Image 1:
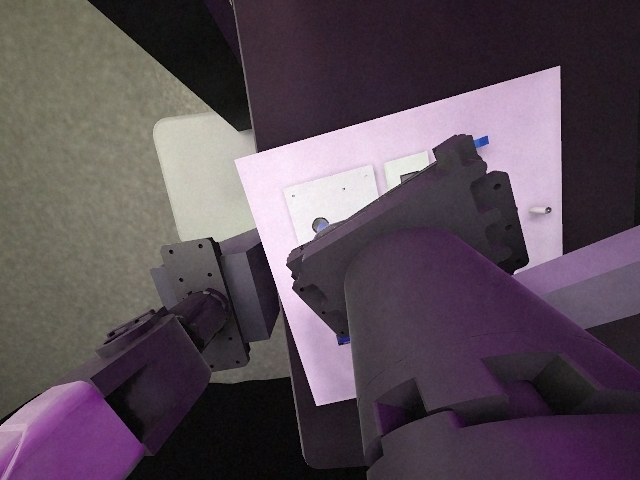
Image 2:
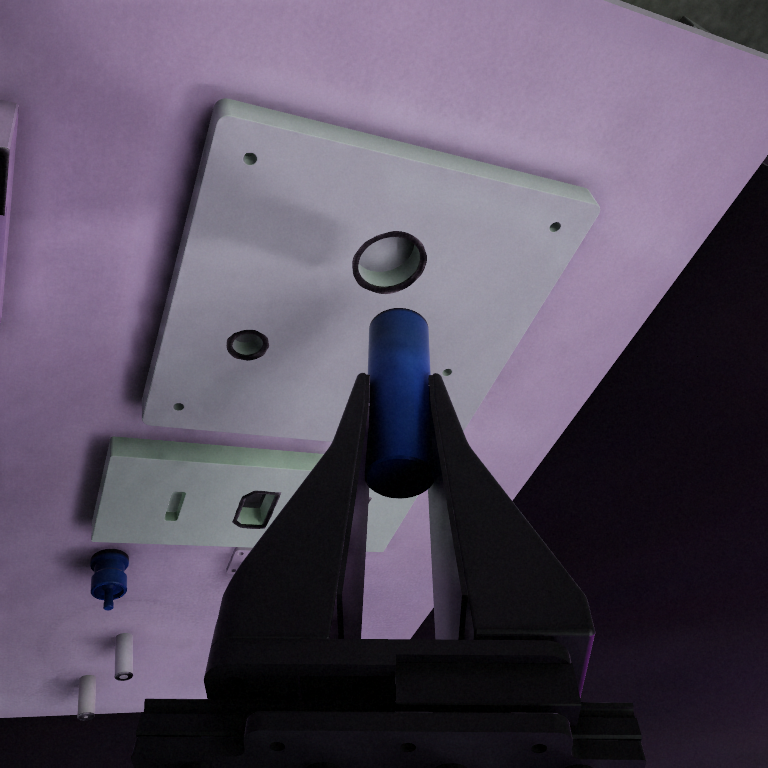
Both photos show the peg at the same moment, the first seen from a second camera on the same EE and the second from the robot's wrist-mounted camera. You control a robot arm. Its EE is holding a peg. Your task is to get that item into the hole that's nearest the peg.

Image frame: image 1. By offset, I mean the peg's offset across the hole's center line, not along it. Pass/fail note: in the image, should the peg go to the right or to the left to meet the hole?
To the left

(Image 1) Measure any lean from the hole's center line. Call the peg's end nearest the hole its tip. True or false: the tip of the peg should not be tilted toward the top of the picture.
True

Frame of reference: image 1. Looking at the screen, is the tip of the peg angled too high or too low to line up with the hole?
Too high

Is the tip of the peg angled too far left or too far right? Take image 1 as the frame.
Too far left

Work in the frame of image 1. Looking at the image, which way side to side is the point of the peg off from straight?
Left
